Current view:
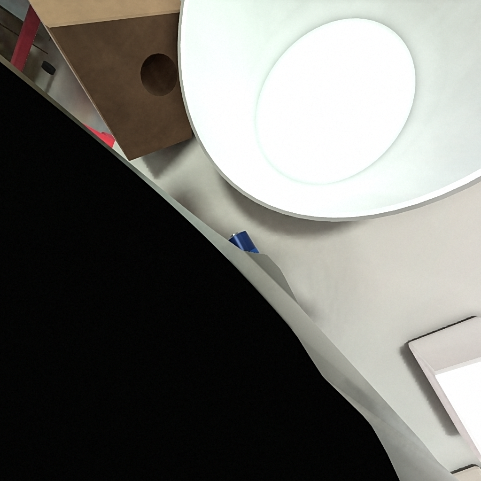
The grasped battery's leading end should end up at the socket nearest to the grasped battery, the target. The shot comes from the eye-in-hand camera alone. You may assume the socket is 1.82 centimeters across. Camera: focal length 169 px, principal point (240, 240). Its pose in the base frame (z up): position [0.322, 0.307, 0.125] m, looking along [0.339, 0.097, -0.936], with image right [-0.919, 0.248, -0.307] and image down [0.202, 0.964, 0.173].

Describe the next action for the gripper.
Tilt the grasped battery's tail end 5 degrees away from the camera, pivoting on its leading end. Shift the grasped battery 12.9 mm right and 18.2 mm towards the camera. Then push it straight in.
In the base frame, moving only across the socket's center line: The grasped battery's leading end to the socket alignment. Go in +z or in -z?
+z
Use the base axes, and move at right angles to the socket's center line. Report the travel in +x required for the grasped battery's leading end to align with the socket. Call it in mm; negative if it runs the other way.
-16.7
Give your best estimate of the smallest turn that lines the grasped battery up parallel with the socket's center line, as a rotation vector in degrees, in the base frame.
[-5, -2, -1]
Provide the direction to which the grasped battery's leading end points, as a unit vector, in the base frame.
[0.35, -0.93, -0.09]
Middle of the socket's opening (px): (159, 76)
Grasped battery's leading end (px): (233, 234)
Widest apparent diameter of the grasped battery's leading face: 20 px
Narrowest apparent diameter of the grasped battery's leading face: 3 px
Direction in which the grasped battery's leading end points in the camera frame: [-0.52, -0.84, 0.12]
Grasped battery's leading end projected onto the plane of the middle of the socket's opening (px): (158, 118)
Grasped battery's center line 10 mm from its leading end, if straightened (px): (243, 249)
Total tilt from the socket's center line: 5 degrees
